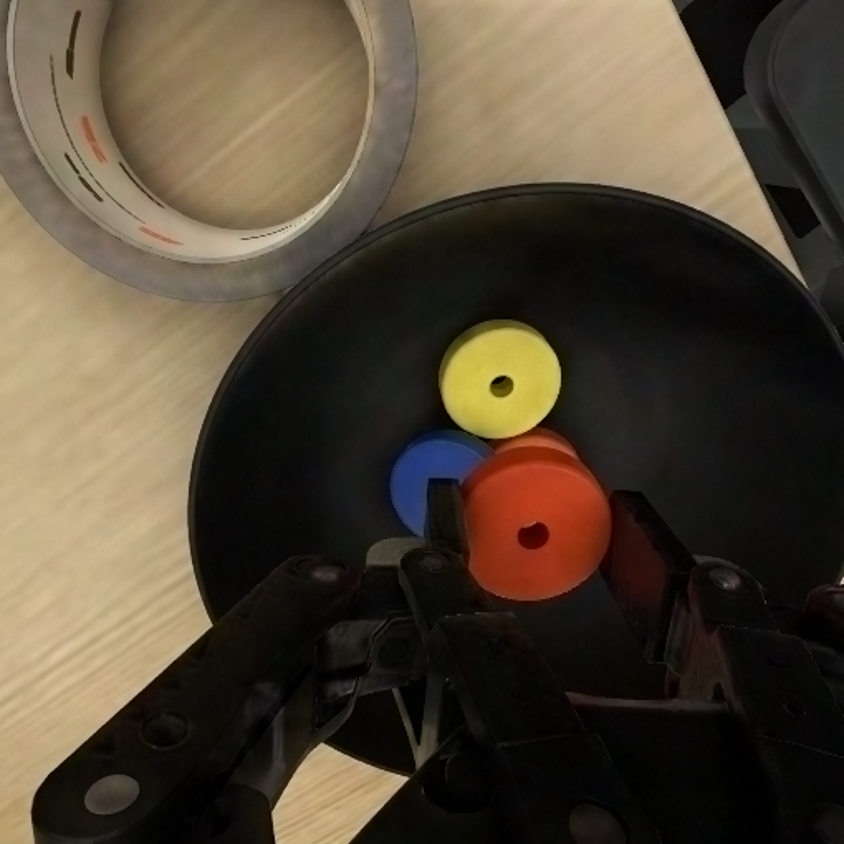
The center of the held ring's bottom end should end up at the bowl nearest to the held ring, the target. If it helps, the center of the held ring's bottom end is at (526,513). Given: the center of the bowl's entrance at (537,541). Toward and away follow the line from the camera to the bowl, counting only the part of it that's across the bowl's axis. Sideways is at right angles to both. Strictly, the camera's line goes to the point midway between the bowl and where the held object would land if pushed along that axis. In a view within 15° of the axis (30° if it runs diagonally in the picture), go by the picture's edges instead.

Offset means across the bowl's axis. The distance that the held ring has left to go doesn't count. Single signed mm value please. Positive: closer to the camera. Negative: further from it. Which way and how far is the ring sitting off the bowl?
10.0
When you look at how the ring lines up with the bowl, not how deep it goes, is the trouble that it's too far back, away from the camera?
No
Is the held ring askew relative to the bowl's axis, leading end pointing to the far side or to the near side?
far side
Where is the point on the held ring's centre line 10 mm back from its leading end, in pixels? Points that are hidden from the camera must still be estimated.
(533,534)
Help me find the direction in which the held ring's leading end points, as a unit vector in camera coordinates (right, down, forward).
[-0.03, -0.36, 0.93]
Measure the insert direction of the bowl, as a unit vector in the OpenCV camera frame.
[-0.07, -0.39, 0.92]
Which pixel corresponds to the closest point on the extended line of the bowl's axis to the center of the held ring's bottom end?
(538,545)
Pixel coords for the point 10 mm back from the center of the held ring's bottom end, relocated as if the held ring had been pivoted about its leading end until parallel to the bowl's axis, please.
(534,535)
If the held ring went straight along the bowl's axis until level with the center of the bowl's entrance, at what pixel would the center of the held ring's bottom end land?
(524,509)
